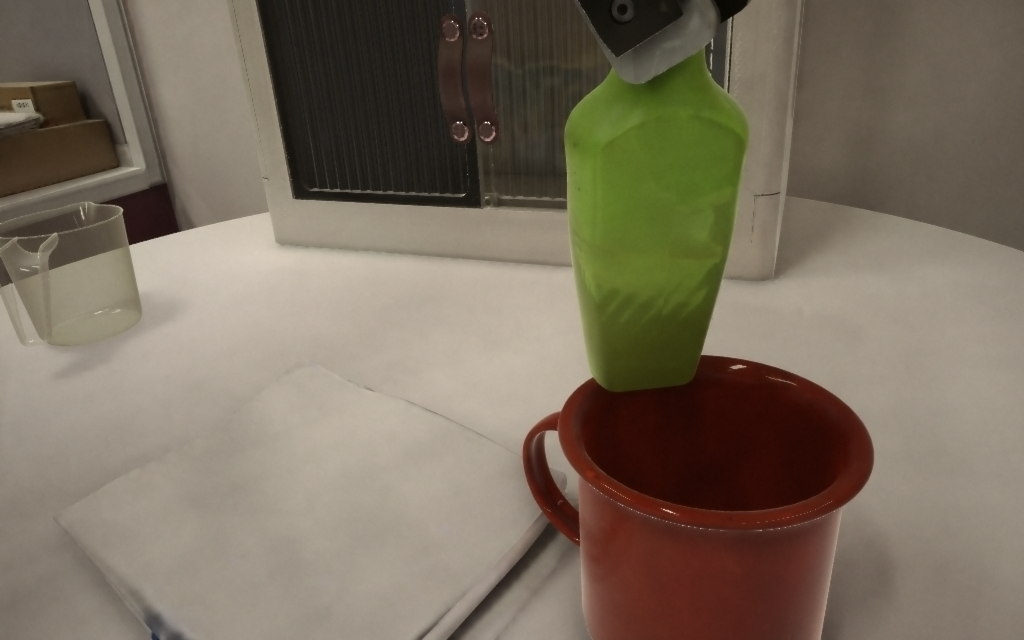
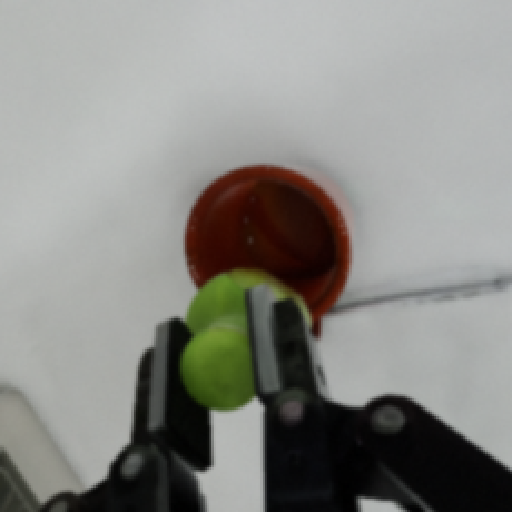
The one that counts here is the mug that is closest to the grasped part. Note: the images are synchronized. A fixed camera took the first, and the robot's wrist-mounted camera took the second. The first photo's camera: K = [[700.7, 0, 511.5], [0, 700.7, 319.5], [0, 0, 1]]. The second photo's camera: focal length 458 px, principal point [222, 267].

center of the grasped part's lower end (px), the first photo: [641, 363]
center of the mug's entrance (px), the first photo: [707, 420]
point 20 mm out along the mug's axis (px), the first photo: [711, 362]
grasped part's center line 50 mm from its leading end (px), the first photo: [650, 227]
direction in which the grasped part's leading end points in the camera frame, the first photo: [0.07, 0.77, 0.64]
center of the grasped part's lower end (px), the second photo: [269, 300]
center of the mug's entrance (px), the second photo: [261, 254]
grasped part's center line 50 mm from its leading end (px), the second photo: [256, 318]
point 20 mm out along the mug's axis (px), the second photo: [249, 264]
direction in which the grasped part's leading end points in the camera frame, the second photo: [0.21, -0.07, 0.98]
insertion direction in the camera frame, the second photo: [0.36, -0.27, 0.89]
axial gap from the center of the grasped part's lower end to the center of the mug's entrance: 14.8 mm
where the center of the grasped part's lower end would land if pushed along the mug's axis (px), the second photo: [277, 291]
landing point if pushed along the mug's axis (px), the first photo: [640, 404]
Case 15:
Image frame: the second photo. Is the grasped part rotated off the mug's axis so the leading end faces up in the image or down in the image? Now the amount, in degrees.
down, 13°
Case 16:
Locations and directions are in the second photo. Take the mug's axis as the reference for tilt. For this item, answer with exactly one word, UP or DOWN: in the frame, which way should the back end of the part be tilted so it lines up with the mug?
DOWN
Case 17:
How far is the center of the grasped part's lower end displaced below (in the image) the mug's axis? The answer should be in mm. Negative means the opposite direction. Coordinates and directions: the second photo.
19.6
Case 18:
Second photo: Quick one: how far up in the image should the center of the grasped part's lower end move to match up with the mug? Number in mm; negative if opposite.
19.6
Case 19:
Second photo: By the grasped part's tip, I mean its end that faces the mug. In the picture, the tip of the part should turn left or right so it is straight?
right
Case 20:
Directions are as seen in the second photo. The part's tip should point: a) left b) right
b
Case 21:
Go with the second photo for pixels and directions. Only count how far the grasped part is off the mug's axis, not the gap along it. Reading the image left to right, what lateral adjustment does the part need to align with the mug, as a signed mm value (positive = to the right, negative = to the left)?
-9.3 mm
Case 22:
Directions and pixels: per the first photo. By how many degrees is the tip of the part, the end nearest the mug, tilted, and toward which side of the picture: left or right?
3° to the left
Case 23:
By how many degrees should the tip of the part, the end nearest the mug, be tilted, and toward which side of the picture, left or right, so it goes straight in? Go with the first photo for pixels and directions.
3° to the right
